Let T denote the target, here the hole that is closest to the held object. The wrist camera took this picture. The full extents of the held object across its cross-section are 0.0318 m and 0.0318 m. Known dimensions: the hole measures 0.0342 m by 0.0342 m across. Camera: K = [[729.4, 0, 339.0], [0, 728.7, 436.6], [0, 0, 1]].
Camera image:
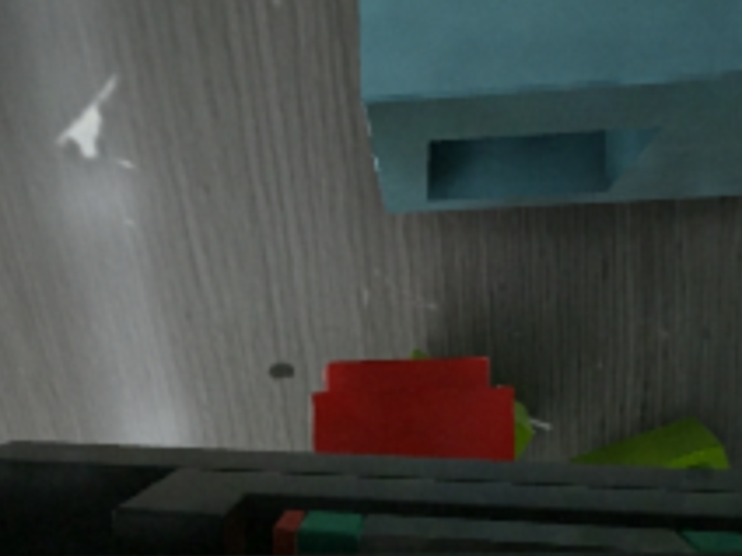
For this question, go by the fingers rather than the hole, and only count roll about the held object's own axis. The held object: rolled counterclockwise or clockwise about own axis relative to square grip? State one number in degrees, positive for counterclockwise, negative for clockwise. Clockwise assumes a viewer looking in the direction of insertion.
-8
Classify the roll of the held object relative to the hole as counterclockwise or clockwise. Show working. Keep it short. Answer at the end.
Across its leading end, its midline runs from (324, 364) to (474, 360)
Matched to the hole, that would run from (325, 365) to (476, 360)
So it's rolled about 9° clockwise
Answer: Clockwise
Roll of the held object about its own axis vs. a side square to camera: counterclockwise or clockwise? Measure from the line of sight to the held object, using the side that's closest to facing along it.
Clockwise
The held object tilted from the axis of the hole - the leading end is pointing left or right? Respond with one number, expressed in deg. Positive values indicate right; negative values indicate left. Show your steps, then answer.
Leading end at (399, 362)
10 mm back along its center line: (401, 419)
If it were straight, that would be at (400, 419)
The difference has a component of 0.5 px right
At about 5.62 px/mm, that's 0.5 / 5.62 = 0.1 mm
Its tail end leans asin(0.1 / 10) = 1° that way, so its leading end points left
Answer: -1
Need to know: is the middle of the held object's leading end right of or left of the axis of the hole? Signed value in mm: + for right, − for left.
-22.5
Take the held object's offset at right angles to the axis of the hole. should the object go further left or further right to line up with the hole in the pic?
further right
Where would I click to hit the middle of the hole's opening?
(528, 169)
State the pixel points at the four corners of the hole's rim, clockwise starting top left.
(428, 141), (663, 126), (606, 192), (427, 201)
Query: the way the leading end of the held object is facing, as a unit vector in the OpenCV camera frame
[-0.03, -1.00, -0.05]
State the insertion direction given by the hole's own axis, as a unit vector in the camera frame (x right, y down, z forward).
[-0.02, -1.00, -0.05]
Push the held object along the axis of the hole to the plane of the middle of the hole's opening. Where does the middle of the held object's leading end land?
(396, 175)
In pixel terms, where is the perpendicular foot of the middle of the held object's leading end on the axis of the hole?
(529, 359)
